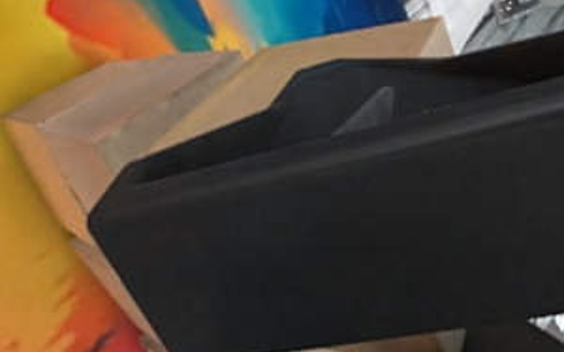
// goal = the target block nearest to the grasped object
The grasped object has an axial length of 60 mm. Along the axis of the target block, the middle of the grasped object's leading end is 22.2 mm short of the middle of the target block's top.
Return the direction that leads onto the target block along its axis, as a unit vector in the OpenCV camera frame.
[-0.68, 0.03, 0.73]
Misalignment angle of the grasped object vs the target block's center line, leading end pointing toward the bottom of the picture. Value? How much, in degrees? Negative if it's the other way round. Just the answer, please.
10
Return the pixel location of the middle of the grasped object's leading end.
(250, 177)
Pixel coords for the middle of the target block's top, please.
(215, 169)
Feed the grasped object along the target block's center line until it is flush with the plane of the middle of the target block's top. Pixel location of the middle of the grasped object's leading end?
(209, 167)
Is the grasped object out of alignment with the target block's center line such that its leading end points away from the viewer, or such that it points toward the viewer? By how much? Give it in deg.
Toward, 10°
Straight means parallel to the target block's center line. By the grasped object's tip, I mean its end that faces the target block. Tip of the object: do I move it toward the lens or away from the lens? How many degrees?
Away from the lens, 10°
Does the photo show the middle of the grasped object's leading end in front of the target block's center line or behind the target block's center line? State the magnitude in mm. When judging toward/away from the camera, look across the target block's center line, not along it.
In front, 2.4 mm
